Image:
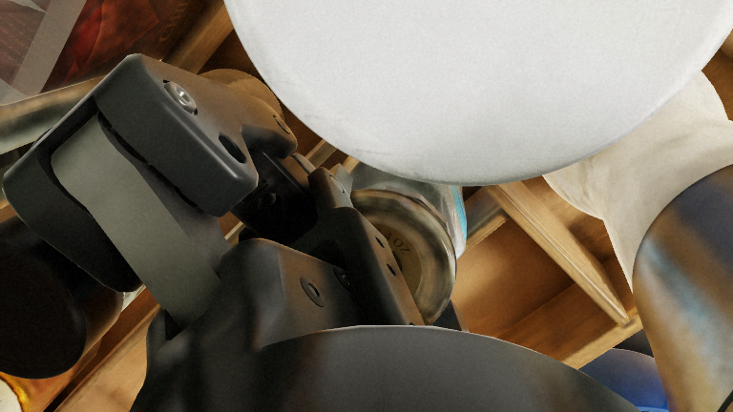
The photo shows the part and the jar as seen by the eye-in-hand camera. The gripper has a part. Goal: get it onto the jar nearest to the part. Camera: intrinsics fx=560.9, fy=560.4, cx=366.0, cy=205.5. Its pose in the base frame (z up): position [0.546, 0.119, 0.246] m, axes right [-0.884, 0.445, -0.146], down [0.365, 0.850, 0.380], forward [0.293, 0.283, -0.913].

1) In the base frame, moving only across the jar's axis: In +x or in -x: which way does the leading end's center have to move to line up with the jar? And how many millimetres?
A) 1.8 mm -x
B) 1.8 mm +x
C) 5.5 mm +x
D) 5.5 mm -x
A

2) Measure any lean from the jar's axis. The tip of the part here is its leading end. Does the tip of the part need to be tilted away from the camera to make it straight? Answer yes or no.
no

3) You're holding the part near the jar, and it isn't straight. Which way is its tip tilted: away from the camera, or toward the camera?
away

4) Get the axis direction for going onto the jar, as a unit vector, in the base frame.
[0.00, 0.00, -1.00]

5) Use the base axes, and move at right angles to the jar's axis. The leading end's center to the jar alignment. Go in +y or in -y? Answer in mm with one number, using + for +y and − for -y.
1.2

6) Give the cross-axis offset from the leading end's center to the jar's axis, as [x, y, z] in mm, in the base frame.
[-1.8, 1.2, 0.0]

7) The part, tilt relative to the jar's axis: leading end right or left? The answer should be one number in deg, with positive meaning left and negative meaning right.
0

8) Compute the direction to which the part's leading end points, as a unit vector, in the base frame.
[0.04, 0.04, -1.00]
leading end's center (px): [375, 264]
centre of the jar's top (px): [385, 253]
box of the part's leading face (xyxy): [296, 188, 456, 334]
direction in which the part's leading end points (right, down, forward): [0.13, -0.33, 0.94]
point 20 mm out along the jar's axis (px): [377, 284]
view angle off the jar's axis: 28°
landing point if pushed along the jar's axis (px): [378, 251]
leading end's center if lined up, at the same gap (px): [381, 266]
